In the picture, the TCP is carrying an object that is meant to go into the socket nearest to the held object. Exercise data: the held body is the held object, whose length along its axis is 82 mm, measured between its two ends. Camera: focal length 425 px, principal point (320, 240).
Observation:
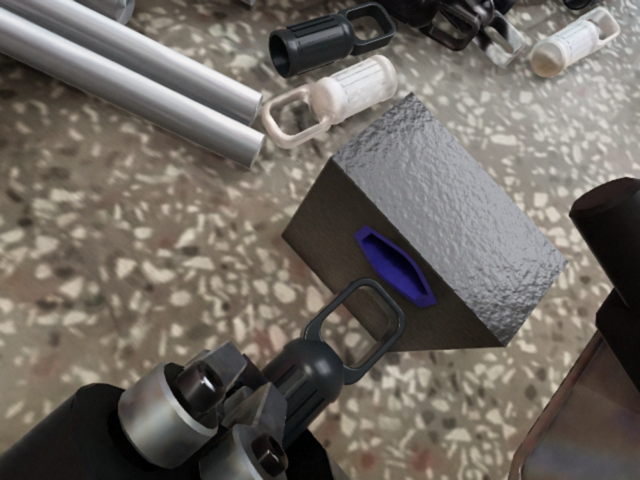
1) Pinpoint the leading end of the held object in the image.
(386, 296)

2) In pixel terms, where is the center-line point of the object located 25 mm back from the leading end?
(342, 340)

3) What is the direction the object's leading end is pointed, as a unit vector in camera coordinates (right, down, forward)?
[0.72, -0.62, 0.30]

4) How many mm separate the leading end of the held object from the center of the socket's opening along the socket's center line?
6.6 mm

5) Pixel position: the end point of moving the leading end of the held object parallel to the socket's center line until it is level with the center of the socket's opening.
(396, 286)

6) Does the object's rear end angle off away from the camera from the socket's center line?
Yes

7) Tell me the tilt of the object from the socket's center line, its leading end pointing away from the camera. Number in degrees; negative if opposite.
-4

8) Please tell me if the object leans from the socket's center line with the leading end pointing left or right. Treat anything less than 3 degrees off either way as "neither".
neither

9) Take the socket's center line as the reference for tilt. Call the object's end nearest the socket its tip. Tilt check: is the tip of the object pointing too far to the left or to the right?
right

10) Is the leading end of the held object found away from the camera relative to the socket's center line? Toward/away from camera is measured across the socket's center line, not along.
Yes

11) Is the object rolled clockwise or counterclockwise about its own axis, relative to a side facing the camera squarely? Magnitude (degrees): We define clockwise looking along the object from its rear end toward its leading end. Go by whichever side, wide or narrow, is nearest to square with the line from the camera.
Clockwise, 11 degrees

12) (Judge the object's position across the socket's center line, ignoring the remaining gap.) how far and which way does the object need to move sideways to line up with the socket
5.7 mm left

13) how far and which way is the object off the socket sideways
5.7 mm right

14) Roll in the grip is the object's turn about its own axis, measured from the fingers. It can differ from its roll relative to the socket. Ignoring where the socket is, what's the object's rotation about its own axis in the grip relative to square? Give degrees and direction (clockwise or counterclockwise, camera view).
5° counterclockwise

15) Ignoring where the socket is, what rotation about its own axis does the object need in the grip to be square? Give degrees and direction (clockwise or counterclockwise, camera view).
5° clockwise
